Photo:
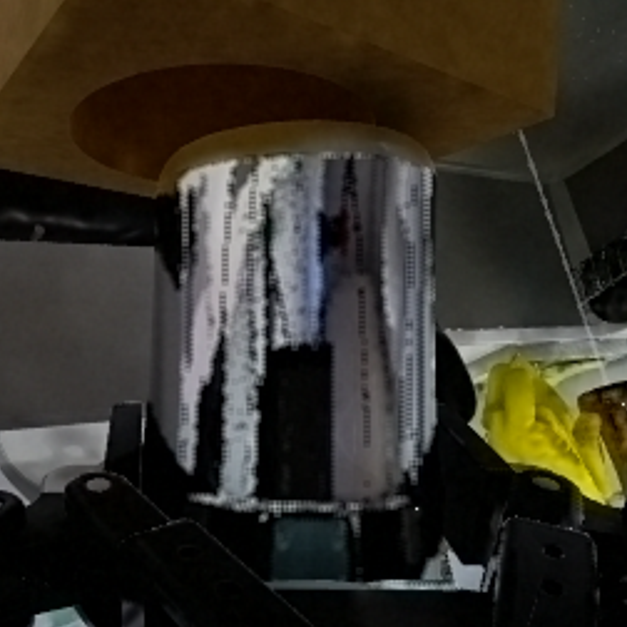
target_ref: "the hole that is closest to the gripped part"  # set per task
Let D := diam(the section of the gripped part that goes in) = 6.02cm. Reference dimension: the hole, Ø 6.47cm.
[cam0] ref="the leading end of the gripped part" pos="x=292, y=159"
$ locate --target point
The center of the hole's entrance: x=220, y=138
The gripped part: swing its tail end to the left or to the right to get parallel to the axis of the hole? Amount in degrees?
left, 0.7°
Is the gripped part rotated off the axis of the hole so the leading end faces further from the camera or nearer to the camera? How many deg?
nearer, 4.1°
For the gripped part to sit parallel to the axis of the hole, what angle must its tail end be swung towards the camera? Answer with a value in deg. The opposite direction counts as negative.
4.1
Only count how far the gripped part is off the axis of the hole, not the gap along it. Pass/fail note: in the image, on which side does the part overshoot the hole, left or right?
Right
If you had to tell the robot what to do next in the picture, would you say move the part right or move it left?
I'd say move it left.
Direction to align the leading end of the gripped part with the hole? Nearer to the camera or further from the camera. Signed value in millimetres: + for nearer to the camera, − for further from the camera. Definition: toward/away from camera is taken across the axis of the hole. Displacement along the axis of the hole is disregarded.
-1
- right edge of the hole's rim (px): x=373, y=135
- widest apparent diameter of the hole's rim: 306 px
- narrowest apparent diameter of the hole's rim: 122 px
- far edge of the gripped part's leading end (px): x=285, y=189
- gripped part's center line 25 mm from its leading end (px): x=289, y=279
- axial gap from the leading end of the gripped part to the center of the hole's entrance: 5 mm
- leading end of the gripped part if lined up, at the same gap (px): x=219, y=161
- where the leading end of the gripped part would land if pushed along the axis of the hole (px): x=293, y=136
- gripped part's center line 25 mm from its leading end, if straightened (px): x=288, y=277
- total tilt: 4.2°
